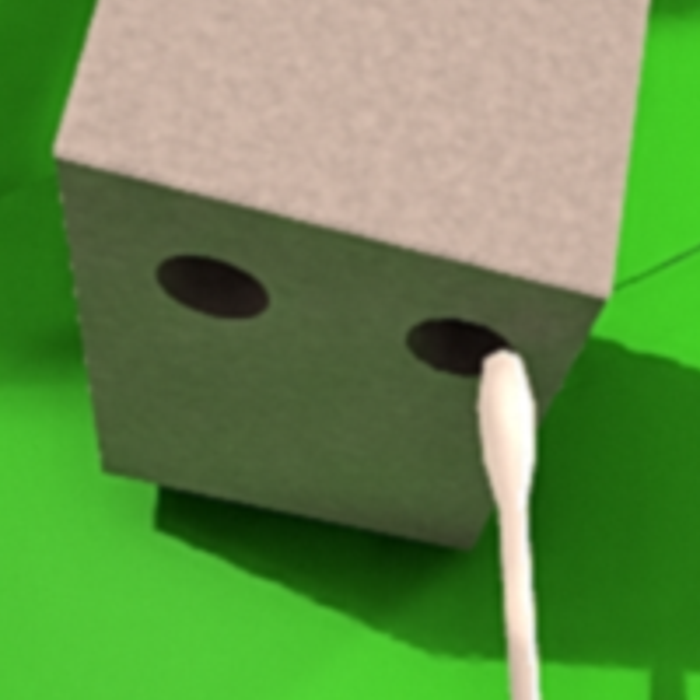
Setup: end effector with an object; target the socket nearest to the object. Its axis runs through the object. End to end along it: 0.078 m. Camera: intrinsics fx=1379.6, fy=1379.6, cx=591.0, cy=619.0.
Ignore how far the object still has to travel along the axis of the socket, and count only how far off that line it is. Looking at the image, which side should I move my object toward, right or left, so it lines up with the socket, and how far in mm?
Left, 3.8 mm

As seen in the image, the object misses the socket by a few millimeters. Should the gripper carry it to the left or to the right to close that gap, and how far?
To the left, 3.8 mm

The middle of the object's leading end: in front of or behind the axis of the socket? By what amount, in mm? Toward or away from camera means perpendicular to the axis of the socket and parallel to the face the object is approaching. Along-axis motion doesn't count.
3.7 mm in front

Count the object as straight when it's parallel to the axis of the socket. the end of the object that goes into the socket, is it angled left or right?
left

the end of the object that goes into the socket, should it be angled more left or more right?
right
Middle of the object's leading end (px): (502, 350)
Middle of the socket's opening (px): (460, 348)
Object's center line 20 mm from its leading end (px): (515, 554)
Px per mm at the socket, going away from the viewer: 5.4
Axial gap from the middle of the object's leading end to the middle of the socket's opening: 1.5 mm
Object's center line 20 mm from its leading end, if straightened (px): (470, 552)
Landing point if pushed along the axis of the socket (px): (504, 335)
